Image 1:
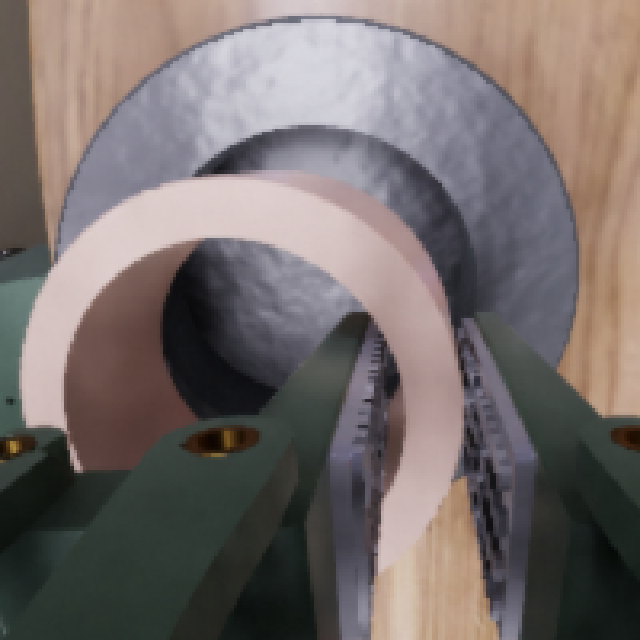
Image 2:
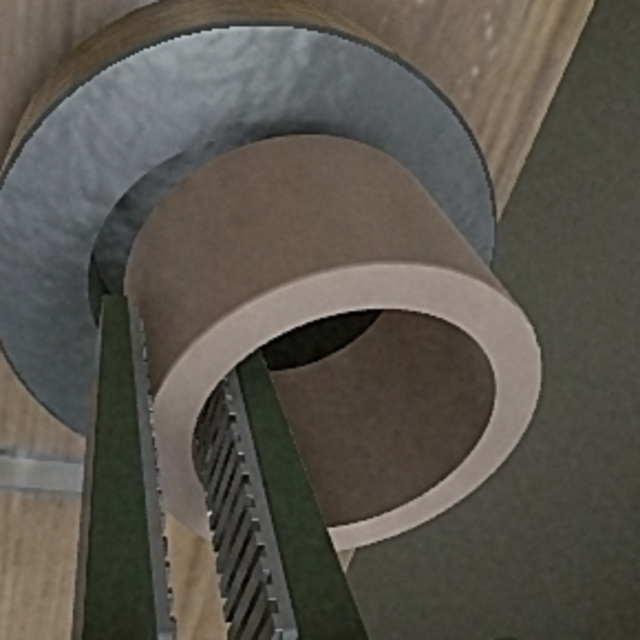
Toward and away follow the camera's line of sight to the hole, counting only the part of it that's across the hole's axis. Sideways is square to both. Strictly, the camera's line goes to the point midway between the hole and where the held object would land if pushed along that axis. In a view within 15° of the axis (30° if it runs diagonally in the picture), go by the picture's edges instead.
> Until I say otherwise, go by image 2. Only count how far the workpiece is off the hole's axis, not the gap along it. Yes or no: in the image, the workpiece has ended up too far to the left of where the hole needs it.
No
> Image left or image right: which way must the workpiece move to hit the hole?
Image left
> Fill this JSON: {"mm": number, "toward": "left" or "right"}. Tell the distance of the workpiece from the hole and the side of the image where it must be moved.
{"mm": 9.6, "toward": "left"}
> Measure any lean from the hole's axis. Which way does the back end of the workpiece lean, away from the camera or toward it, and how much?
Away from the camera, 6 degrees.
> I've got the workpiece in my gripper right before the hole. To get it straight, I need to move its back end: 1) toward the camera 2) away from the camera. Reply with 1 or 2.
1
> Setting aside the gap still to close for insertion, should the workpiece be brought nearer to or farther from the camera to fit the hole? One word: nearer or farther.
farther
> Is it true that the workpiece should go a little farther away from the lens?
Yes
